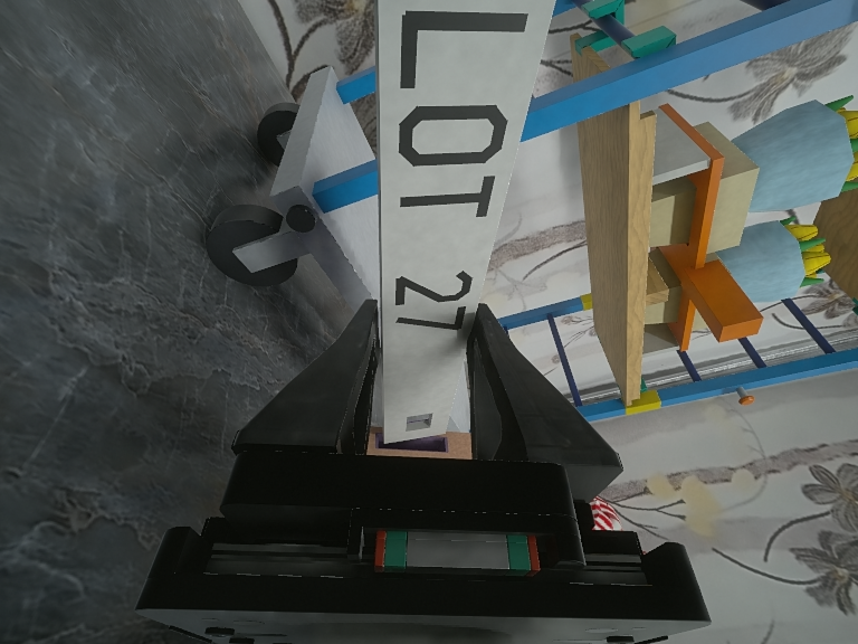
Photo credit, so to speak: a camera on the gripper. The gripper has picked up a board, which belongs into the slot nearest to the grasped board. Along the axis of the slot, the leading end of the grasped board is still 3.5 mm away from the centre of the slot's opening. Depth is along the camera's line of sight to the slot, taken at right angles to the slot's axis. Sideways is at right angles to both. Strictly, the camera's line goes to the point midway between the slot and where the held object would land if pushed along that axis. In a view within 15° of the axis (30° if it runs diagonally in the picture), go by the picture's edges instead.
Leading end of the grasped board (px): [414, 434]
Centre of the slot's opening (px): [412, 442]
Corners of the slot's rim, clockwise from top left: [378, 433], [444, 437], [445, 452], [378, 448]
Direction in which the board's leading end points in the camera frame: [-0.08, 0.62, 0.78]
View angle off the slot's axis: 29°
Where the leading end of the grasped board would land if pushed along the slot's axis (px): [412, 437]
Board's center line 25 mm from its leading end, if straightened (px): [425, 411]
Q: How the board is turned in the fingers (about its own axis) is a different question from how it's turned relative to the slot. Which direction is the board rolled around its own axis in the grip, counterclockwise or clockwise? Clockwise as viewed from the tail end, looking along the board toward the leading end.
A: Counterclockwise
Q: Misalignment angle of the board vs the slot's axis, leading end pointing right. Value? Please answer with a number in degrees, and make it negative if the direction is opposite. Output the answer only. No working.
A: 8
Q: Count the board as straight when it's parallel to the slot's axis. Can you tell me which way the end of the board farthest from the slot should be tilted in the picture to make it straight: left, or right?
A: Right
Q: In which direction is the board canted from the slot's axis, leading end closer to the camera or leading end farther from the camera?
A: Farther
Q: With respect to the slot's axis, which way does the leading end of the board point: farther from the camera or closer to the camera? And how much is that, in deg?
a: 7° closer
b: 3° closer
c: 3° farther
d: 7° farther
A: d
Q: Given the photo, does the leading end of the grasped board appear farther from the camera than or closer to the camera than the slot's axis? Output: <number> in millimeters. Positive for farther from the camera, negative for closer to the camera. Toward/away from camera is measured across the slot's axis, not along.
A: 3
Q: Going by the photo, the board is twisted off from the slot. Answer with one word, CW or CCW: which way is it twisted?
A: CCW
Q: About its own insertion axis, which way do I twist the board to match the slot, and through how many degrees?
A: Clockwise, through 9 degrees.
